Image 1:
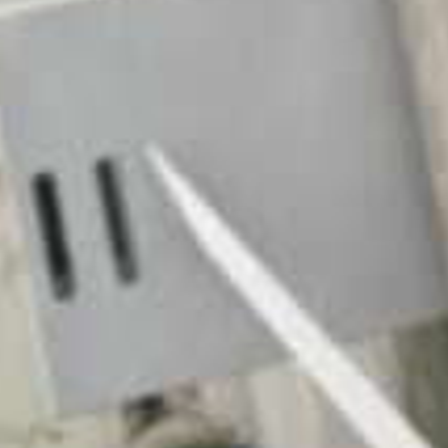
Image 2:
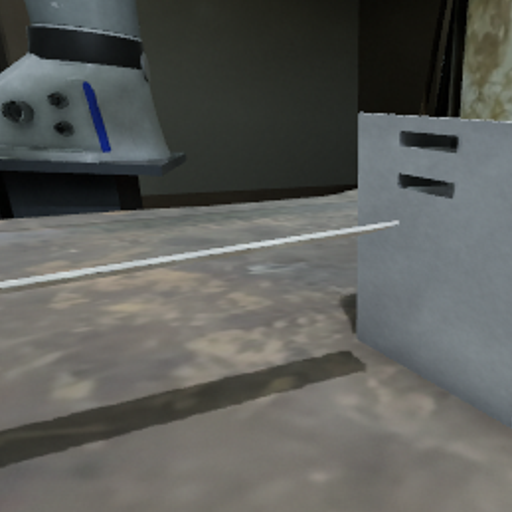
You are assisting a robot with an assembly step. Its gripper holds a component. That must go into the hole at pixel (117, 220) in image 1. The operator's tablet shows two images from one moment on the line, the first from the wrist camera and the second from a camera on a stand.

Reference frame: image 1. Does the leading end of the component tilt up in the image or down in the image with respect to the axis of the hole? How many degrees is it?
Up, 9°
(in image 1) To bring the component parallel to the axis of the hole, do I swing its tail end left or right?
Left
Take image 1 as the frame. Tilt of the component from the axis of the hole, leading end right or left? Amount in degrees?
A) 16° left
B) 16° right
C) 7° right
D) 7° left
D
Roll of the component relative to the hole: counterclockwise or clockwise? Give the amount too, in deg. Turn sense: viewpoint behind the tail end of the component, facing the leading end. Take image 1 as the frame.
Counterclockwise, 19°
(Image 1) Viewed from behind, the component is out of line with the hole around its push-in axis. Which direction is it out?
Counterclockwise
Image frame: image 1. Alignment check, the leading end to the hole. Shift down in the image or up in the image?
Down
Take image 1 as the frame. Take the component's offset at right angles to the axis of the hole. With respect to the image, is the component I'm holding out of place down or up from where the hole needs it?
up
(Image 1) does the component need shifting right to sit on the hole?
no
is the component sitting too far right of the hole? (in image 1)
yes
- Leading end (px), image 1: [177, 194]
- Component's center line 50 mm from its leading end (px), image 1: [267, 296]
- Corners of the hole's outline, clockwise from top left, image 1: [94, 160], [116, 155], [141, 280], [119, 286]
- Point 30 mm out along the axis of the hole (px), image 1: [136, 250]
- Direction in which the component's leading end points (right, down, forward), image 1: [-0.30, -0.11, 0.95]
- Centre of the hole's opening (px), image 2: [424, 185]
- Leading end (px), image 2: [381, 228]
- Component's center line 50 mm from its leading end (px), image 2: [175, 261]
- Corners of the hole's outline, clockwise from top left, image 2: [398, 173], [454, 183], [453, 199], [397, 187]
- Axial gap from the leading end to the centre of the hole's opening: 21.0 mm
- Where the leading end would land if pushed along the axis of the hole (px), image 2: [436, 221]
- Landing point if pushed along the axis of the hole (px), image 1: [160, 178]
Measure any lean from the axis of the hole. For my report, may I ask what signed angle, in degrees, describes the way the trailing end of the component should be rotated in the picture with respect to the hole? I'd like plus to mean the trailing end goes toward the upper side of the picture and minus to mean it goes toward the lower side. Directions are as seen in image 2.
+3°
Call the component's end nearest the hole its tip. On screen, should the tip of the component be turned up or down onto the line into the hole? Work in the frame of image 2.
down
